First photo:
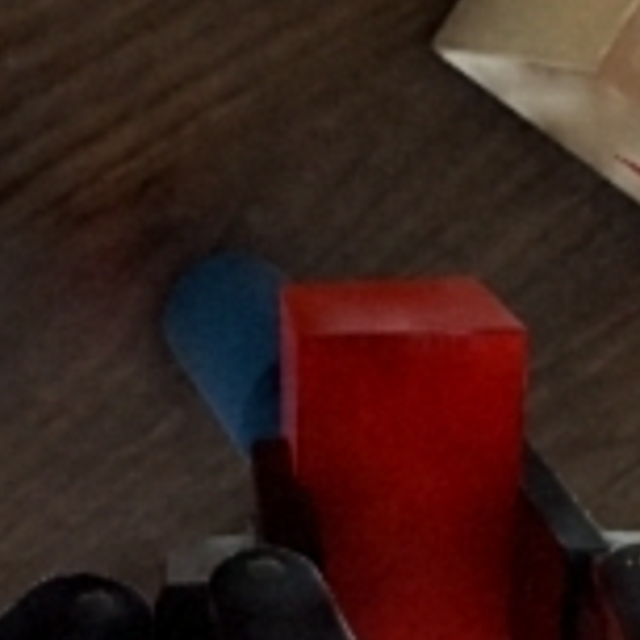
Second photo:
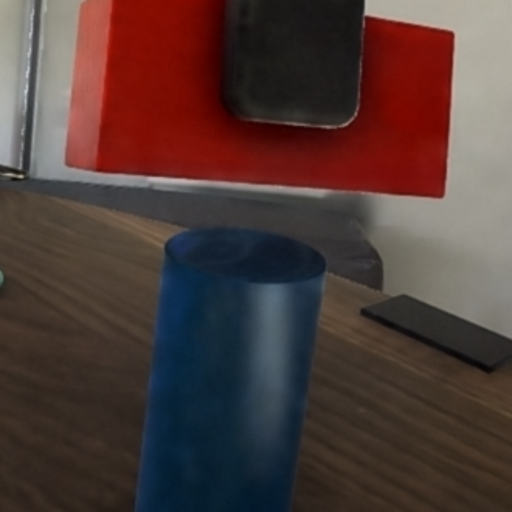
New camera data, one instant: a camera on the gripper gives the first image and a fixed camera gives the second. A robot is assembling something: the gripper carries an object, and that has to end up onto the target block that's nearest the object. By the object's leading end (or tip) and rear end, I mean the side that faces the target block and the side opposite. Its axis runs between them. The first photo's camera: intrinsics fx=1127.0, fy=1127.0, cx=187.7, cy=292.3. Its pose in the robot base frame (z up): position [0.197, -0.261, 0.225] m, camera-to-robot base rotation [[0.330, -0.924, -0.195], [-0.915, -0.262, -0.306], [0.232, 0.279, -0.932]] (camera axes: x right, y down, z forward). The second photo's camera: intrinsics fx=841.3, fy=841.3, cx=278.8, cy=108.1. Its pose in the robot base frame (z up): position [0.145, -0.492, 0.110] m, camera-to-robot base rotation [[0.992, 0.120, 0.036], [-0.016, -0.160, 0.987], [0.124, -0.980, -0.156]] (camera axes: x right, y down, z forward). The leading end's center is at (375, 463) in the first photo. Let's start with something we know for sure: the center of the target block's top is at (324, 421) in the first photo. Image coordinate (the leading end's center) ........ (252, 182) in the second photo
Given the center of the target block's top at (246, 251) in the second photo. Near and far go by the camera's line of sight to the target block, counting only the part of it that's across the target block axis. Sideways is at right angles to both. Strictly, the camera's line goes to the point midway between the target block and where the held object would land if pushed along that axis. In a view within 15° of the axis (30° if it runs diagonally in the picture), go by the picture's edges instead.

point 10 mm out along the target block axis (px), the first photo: (346, 445)
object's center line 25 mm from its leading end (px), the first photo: (406, 535)
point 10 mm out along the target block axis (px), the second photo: (253, 198)
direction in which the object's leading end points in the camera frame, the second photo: [-0.08, 0.99, -0.07]
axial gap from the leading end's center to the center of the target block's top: 0.014 m
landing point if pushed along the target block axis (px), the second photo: (243, 258)
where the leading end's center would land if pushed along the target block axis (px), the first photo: (343, 429)
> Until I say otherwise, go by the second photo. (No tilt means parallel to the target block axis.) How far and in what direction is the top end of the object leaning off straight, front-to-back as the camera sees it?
13° away from the camera
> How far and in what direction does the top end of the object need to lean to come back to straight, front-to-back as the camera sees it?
13° toward the camera
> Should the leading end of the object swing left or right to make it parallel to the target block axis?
left
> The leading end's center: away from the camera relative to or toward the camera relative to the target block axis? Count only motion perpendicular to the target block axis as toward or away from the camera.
toward
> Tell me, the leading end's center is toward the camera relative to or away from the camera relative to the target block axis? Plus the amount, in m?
toward, 0.004 m
